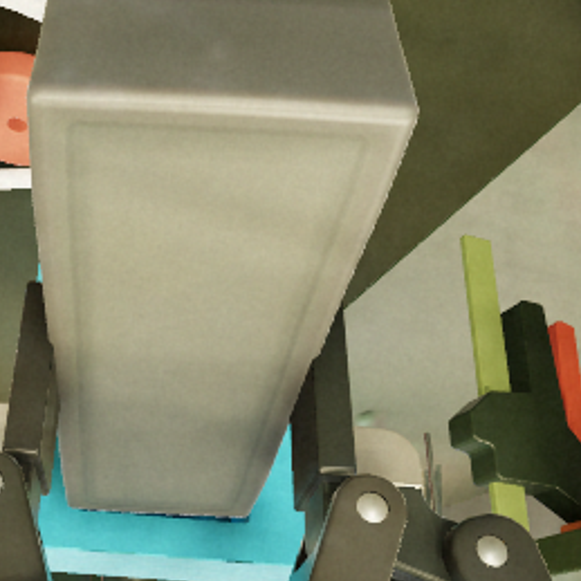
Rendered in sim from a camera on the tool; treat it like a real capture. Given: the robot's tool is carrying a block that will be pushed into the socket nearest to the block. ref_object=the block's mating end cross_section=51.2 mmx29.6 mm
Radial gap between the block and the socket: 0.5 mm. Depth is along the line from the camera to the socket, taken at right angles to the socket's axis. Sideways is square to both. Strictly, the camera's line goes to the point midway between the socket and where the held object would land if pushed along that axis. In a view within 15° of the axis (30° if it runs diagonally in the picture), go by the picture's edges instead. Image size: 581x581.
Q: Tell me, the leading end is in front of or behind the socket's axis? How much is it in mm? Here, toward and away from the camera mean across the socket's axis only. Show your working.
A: Leading end at (159, 468), socket at (163, 465)
Gap along the axis ≈ 6.6 mm
Pushed straight in, it lands at (155, 475)
Its miss has a component of 11.4 px toward the viewer
Scale that way ≈ 3.23 px/mm
Offset = 11.4 / 3.23 = 3.5 mm
=> 3.5 mm in front

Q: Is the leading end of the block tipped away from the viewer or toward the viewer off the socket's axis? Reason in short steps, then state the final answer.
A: If it were straight, the block would be seen about 19° from end-on
It's seen about 28° from end-on
Its tail end leans 28 - 19 = 9° away from the viewer, so its leading end points toward the viewer
=> toward

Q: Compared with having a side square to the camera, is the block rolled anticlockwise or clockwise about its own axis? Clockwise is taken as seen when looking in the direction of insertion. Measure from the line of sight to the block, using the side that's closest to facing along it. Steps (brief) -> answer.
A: Across its leading end, its midline runs from (71, 463) to (246, 473)
Square to the camera, that would run from (72, 455) to (246, 481)
So it's rolled about 6° anticlockwise
=> anticlockwise

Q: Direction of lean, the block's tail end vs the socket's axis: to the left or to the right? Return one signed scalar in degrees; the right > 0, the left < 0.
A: -8

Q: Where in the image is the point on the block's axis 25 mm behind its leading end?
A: (165, 422)

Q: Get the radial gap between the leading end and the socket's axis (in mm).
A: 3.6
